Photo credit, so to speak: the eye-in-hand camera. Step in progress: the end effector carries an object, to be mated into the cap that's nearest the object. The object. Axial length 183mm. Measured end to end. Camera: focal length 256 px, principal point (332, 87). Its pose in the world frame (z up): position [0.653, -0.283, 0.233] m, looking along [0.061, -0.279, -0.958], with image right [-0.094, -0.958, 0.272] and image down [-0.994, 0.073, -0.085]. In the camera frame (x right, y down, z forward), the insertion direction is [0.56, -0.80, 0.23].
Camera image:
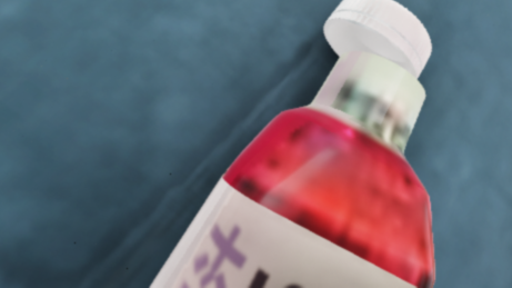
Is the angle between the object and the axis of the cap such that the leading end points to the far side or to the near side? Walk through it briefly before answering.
If it were straight, the object would be seen about 69° from end-on
It's seen about 67° from end-on
Its rear end leans 69 - 67 = 2° to the near side, so its leading end points to the far side
Answer: Far side
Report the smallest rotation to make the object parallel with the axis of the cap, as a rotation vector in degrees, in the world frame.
[-2, -3, -4]
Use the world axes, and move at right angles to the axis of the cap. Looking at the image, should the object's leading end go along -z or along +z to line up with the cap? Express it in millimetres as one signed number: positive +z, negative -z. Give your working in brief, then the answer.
Move right ≈ -8.6 mm, along [-0.63, -0.73, 0.27]
Move to the far side ≈ 0.9 mm, along [-0.17, -0.20, -0.96]
z: -8.6 × 0.27 + 0.9 × -0.96 = -3.2 mm
Answer: -3.2
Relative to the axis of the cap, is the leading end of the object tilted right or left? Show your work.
Leading end at (380, 79)
50 mm back along its center line: (310, 214)
If it were straight, that would be at (298, 205)
The difference has a component of 14.5 px right
At about 3.26 px/mm, that's 14.5 / 3.26 = 4.4 mm
Its rear end leans asin(4.4 / 50) = 5° that way, so its leading end points left
Answer: Left
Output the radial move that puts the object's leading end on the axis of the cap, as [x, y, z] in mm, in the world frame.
[5.3, 6.1, -3.1]
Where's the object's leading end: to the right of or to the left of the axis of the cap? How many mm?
8.6 mm right
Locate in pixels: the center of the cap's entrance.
(367, 55)
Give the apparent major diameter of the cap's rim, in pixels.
95
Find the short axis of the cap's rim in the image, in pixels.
39
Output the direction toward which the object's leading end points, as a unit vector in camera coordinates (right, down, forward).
[0.48, -0.83, 0.27]
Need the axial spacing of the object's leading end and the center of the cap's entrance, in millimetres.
5.4
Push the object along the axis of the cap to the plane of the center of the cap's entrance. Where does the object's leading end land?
(387, 67)
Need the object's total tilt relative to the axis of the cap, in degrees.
6
